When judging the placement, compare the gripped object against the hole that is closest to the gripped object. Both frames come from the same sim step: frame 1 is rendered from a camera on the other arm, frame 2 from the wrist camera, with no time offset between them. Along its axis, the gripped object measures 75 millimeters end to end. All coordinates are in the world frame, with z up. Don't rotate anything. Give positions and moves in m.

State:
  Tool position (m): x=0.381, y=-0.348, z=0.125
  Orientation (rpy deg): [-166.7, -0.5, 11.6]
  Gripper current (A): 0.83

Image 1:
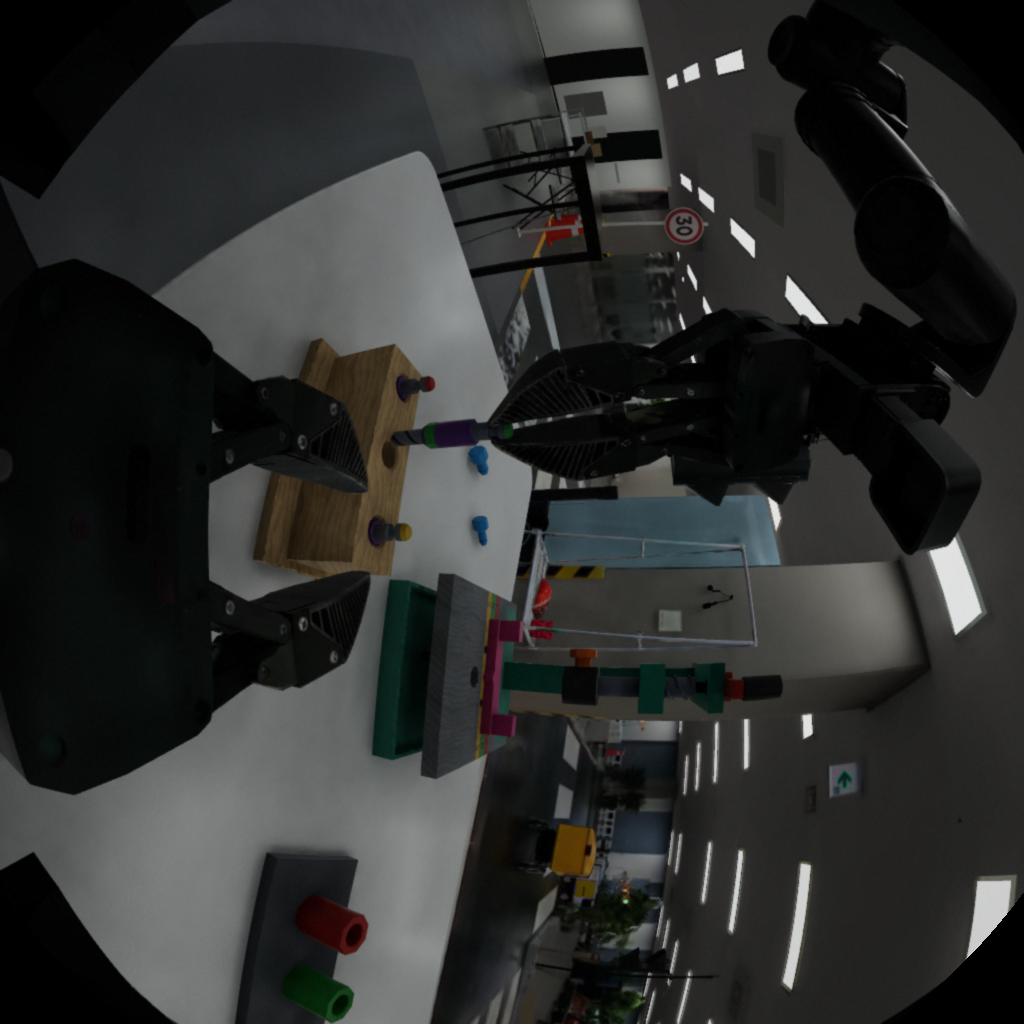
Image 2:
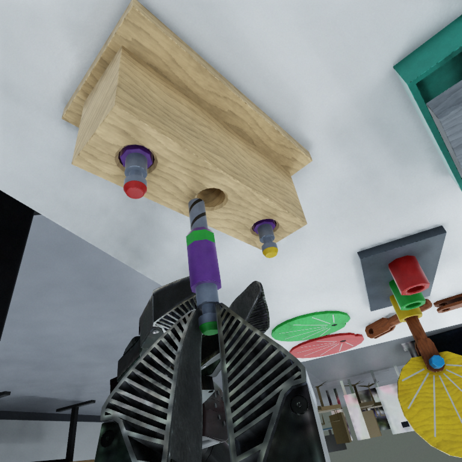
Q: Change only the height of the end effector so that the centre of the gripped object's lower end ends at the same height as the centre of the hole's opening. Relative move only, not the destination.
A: x=0.000, y=0.000, z=-0.002
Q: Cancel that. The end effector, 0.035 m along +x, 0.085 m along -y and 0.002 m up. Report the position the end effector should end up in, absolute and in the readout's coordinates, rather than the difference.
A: x=0.416, y=-0.433, z=0.127
